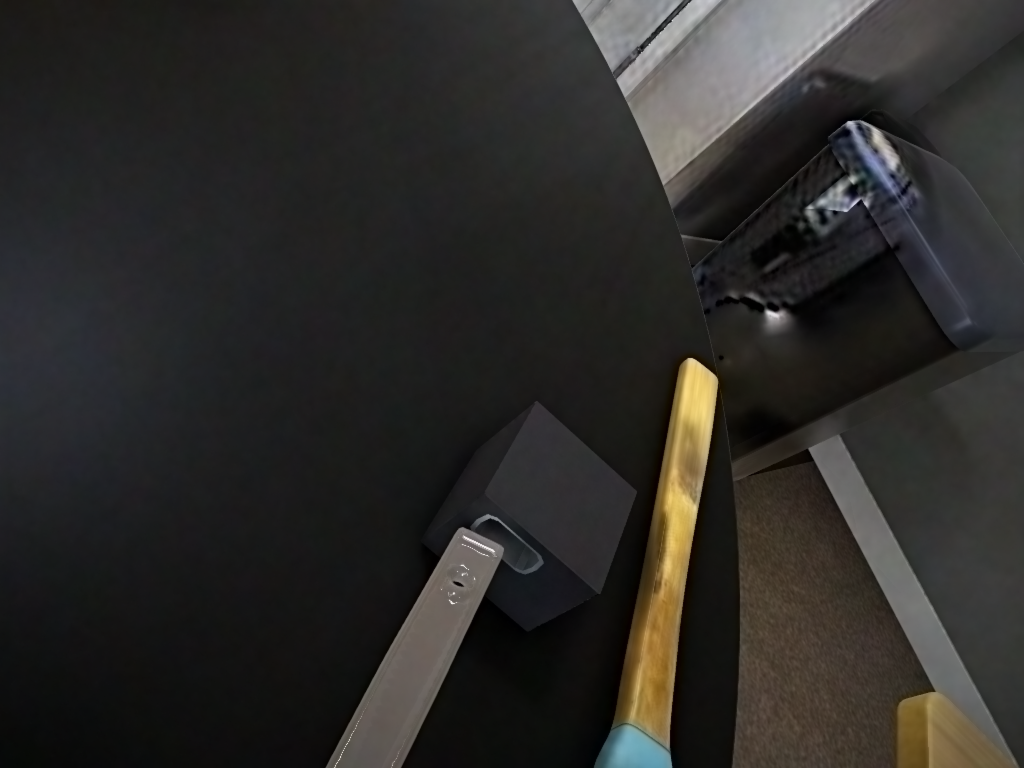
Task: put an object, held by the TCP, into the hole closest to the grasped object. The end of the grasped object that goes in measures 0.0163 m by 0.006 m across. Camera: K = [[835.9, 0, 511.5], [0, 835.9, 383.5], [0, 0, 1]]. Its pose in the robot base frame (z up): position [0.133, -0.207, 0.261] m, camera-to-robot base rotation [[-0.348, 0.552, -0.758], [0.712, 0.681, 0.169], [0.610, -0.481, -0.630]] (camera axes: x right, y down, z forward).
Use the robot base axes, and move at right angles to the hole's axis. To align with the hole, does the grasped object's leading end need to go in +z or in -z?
+z
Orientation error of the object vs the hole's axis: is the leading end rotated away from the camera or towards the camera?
Away
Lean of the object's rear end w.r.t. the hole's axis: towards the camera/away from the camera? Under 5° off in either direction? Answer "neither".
Towards
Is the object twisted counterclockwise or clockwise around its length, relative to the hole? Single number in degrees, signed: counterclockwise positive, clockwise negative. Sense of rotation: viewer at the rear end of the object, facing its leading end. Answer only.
22
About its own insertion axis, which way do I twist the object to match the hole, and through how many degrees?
Clockwise, through 22 degrees.
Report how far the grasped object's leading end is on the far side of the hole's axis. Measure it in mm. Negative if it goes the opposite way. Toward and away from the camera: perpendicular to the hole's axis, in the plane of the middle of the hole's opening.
-0.1
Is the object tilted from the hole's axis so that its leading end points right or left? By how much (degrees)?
0°
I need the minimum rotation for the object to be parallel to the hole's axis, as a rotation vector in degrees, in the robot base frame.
[0, 7, 2]
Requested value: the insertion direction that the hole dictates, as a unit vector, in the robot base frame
[-1.00, 0.00, 0.00]
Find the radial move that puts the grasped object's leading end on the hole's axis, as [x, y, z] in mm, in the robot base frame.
[0.0, 7.1, 2.7]
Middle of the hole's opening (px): (506, 545)
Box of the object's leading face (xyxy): [457, 525, 505, 555]
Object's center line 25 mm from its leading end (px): (451, 595)
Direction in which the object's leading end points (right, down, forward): [0.30, -0.46, 0.83]
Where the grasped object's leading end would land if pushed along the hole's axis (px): (485, 533)
